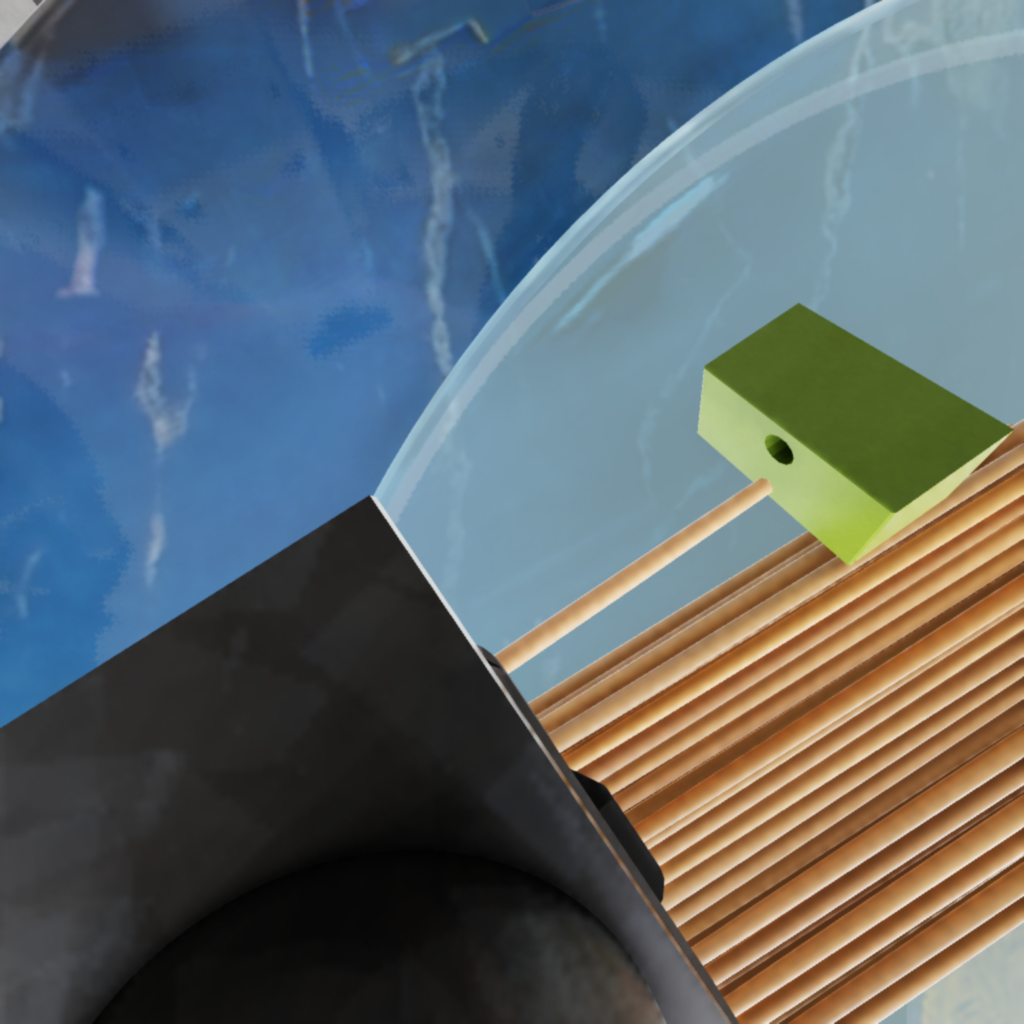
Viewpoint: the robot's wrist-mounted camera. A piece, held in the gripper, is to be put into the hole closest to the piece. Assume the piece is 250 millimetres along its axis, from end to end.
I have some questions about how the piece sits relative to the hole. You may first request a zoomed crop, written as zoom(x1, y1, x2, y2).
zoom(680, 390, 930, 640)
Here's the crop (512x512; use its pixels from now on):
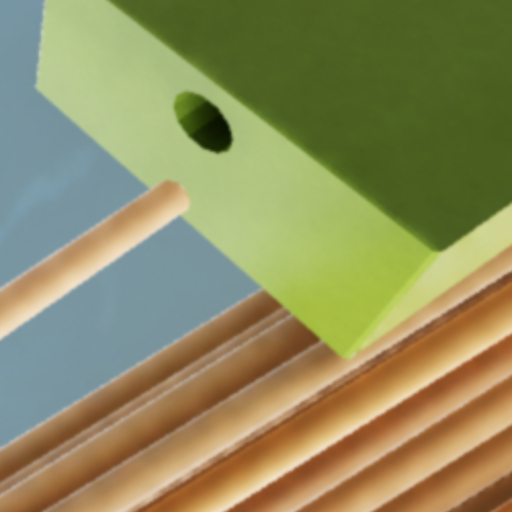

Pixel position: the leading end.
[179, 192]

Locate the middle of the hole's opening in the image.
[202, 122]

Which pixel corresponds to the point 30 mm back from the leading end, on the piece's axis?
[9, 307]

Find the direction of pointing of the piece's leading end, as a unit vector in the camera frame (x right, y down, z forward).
[0.83, -0.55, 0.05]

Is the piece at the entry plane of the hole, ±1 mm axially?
No

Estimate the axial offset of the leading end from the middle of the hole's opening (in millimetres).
14 mm

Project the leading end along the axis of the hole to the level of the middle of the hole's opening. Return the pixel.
[254, 140]

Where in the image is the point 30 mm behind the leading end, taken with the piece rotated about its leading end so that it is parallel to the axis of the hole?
[10, 308]

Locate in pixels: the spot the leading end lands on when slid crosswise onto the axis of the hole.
[130, 171]

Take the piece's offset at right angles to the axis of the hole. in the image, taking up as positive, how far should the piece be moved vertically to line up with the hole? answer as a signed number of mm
+6 mm

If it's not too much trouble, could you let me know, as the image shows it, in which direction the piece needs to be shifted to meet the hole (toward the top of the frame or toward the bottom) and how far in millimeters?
Toward the top of the frame, 6 mm

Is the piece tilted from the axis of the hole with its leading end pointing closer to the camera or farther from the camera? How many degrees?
Farther, 0.2°

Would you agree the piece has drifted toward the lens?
Yes

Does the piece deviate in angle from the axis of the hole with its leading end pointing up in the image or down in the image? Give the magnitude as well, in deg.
Down, 0.4°
